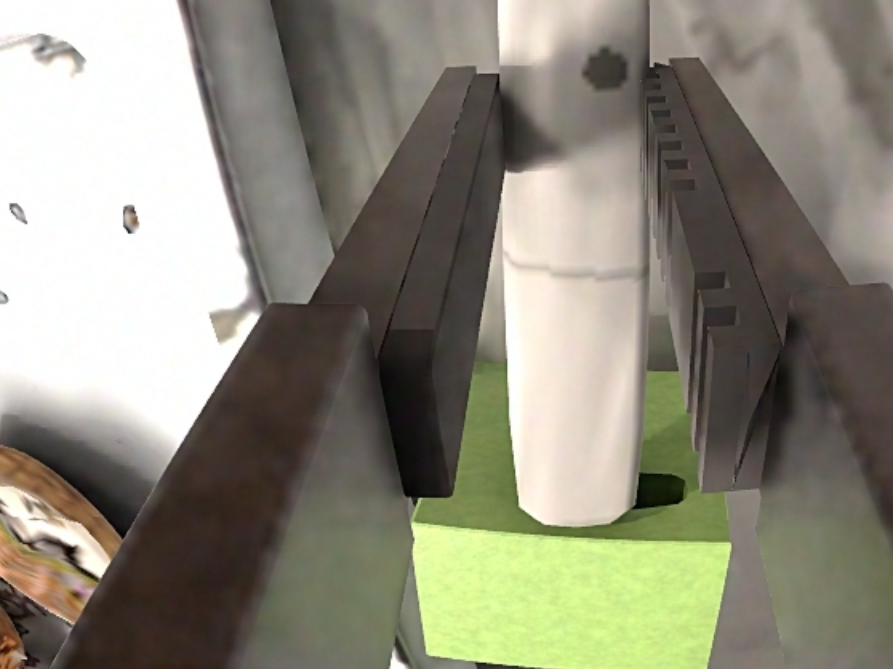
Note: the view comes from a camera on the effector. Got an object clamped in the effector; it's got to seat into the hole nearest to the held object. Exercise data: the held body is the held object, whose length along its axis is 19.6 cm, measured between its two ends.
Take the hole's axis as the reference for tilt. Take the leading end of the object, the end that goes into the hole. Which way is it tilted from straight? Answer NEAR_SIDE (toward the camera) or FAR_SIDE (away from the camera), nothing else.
FAR_SIDE

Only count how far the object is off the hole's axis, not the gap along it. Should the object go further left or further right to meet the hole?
right

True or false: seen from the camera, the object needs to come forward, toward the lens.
False

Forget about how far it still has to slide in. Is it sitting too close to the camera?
Yes
